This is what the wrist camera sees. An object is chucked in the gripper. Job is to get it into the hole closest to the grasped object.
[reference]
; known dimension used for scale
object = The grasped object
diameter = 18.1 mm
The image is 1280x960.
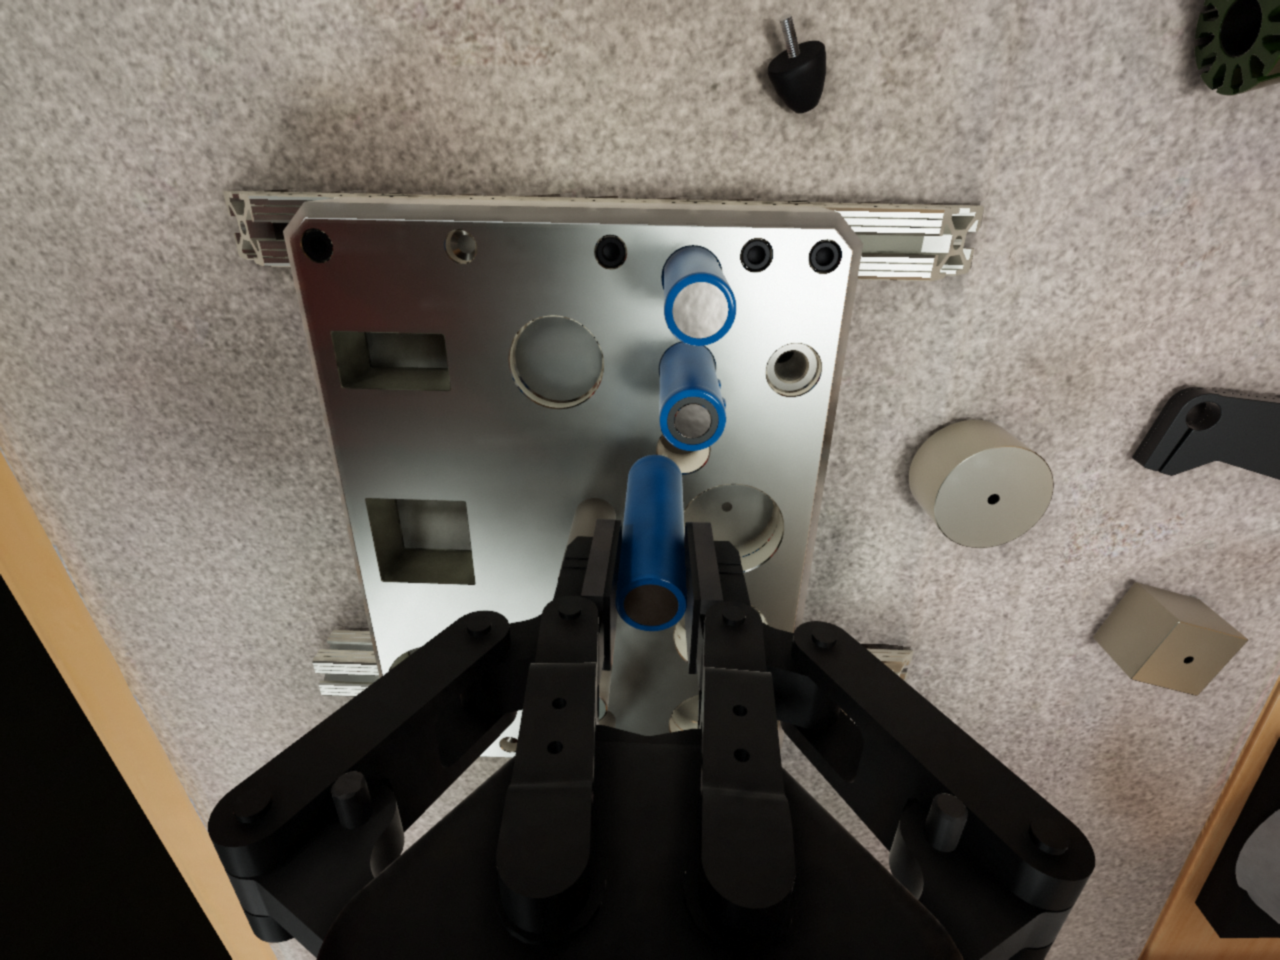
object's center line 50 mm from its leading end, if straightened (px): (653, 559)
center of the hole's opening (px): (683, 450)

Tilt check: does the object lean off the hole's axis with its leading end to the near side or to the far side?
near side

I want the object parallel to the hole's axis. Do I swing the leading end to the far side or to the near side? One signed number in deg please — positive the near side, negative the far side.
-4

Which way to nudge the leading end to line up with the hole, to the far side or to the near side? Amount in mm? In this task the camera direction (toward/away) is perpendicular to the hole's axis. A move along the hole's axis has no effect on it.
near side, 2.5 mm
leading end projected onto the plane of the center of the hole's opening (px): (655, 457)
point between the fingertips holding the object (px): (652, 563)
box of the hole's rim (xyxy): [657, 426, 709, 473]
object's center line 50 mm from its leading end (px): (652, 571)

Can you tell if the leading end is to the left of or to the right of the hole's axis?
left

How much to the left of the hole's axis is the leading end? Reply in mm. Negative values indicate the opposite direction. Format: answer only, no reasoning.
10.1
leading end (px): (655, 477)
